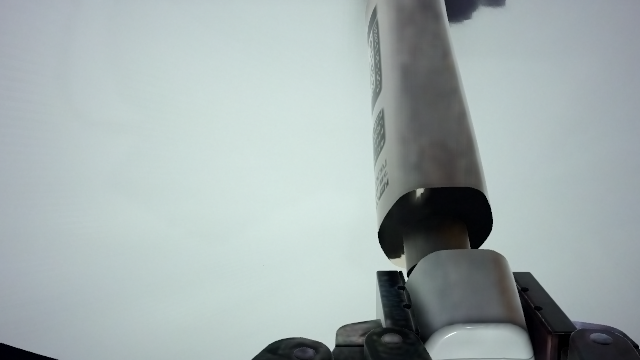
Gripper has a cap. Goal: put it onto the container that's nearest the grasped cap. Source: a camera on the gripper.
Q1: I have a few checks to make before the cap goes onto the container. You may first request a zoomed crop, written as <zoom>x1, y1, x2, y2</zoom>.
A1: <zoom>380, 180, 560, 360</zoom>
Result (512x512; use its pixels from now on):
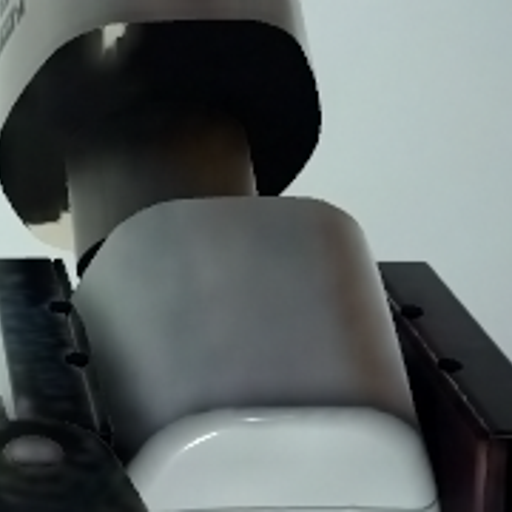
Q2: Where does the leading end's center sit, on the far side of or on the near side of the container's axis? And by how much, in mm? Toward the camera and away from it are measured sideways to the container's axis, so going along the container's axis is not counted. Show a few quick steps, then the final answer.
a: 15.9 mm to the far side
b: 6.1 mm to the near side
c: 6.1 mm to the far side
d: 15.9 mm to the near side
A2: Leading end at (216, 365), container at (171, 265)
Gap along the axis ≈ 7.9 mm
Pushed straight on, it lands at (204, 288)
Its miss has a component of 27.2 px to the far side
Scale that way ≈ 4.43 px/mm
Offset = 27.2 / 4.43 = 6.1 mm
=> c
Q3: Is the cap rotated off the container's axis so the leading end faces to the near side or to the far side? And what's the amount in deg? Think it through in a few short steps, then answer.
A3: If it were straight, the cap would be seen about 68° from end-on
It's seen about 52° from end-on
Its back end leans 68 - 52 = 16° to the near side, so its leading end points to the far side
=> far side, 16°
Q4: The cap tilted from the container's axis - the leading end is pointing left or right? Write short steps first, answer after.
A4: Leading end at (216, 365)
10 mm back along its center line: (235, 453)
If it were straight, that would be at (232, 468)
The difference has a component of 4.9 px right
At about 11.22 px/mm, that's 4.9 / 11.22 = 0.4 mm
Its back end leans asin(0.4 / 10) = 2° that way, so its leading end points left
=> left
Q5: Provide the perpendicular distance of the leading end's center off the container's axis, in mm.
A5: 6.7 mm
